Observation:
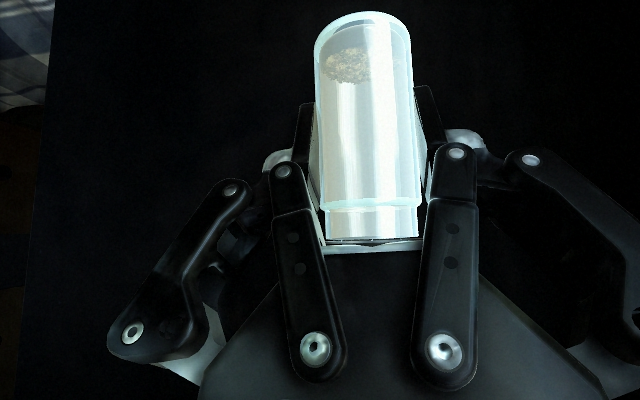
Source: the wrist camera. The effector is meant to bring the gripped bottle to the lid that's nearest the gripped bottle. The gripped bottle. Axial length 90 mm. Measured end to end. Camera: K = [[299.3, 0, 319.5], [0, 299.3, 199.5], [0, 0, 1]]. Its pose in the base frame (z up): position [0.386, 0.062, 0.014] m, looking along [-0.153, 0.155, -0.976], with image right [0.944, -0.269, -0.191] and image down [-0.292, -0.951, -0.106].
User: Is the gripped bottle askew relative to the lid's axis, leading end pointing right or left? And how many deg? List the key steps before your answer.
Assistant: Leading end at (371, 237)
50 mm back along its center line: (364, 123)
If it were straight, that would be at (364, 124)
The difference has a component of 0.2 px right
At about 2.29 px/mm, that's 0.2 / 2.29 = 0.1 mm
Its rear end leans asin(0.1 / 50) = 0° that way
=> 0°
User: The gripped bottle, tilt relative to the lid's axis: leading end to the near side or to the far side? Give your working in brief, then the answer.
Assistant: If it were straight, the gripped bottle would be seen about 89° from end-on
It's seen about 88° from end-on
Its rear end leans 89 - 88 = 1° to the near side, so its leading end points to the far side
=> far side
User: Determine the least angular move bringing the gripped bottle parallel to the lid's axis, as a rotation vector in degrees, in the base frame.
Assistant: [-2, 0, 0]
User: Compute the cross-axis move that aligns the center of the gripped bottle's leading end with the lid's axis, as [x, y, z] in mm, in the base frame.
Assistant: [1.9, -0.4, 1.6]
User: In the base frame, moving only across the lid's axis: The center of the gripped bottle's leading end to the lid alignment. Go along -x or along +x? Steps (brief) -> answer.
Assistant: Move right ≈ 1.9 mm, along [0.97, -0.23, -0.02]
Move to the far side ≈ -1.7 mm, along [-0.02, 0.00, -1.00]
x: 1.9 × 0.97 + -1.7 × -0.02 = 1.9 mm
=> +x
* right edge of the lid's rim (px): (426, 238)
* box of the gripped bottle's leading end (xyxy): [326, 235, 418, 240]
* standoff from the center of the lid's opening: 1.1 mm
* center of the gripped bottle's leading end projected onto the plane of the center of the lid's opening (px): (371, 240)
